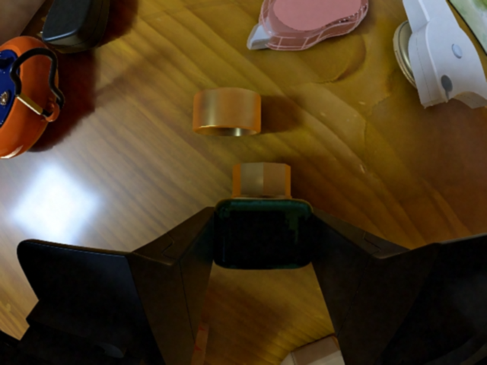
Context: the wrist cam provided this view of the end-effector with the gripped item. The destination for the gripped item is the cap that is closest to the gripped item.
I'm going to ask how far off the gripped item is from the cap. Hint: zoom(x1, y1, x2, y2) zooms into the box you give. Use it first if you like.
zoom(140, 60, 360, 280)
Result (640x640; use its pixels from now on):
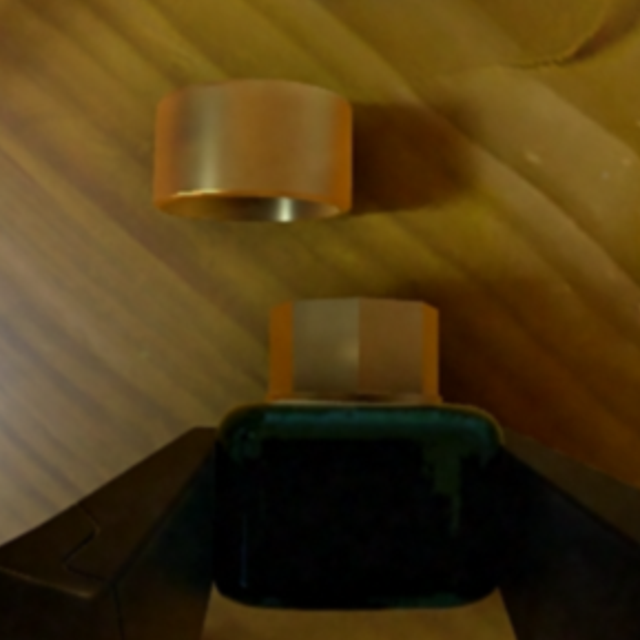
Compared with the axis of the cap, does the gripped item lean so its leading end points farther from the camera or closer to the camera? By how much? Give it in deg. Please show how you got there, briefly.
If it were straight, the gripped item would be seen about 89° from end-on
It's seen about 81° from end-on
Its back end leans 89 - 81 = 8° closer to the camera, so its leading end points farther from the camera
Answer: Farther, 8°
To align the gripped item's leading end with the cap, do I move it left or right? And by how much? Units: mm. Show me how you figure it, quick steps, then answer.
Leading end at [354, 306], cap at [251, 210]
Gap along the axis ≈ 14.7 mm
Pushed straight in, it lands at [355, 210]
Its miss has a component of 103.7 px right
Scale that way ≈ 6.53 px/mm
Offset = 103.7 / 6.53 = 15.9 mm
Answer: Left, 15.9 mm
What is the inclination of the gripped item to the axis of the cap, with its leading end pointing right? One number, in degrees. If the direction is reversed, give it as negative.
0
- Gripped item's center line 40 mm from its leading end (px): [349, 569]
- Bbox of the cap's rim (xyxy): [165, 196, 338, 221]
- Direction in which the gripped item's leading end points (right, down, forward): [0.02, -1.00, 0.08]
